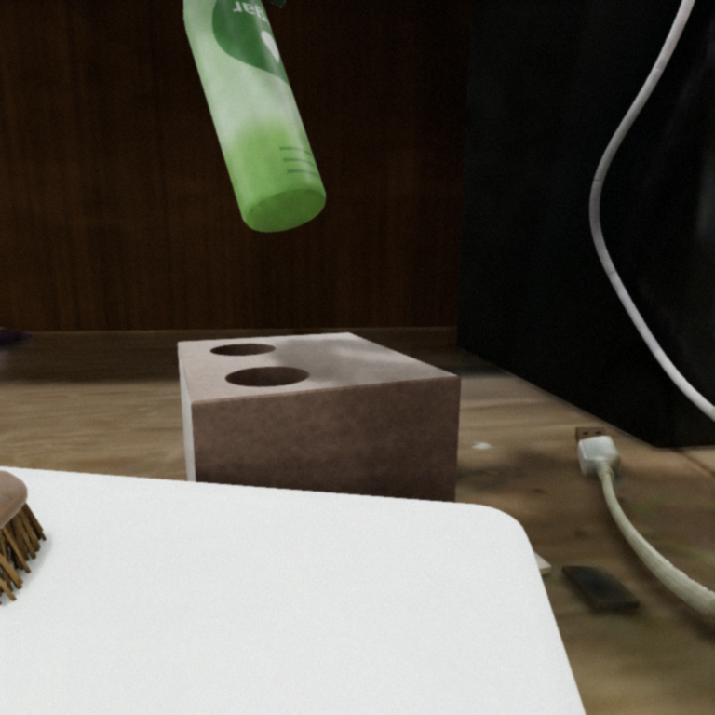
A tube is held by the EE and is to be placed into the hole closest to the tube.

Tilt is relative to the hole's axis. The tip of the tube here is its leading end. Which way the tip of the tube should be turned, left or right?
It should be turned to the left.
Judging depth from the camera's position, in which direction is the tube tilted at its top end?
Away from the camera's position
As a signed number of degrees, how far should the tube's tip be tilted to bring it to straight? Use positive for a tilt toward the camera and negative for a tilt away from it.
-21°
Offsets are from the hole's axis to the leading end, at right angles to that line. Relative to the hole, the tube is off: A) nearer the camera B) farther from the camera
A
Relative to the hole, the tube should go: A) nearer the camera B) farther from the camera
B
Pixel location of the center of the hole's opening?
(268, 375)
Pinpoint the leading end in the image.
(287, 214)
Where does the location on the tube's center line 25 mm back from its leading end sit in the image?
(255, 114)
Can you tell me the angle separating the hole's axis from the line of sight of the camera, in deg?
76
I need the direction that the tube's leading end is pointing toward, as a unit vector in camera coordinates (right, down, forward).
[0.31, 0.94, -0.12]
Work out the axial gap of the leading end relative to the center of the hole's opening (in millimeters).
38.3
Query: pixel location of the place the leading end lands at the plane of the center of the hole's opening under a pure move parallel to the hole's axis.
(290, 382)
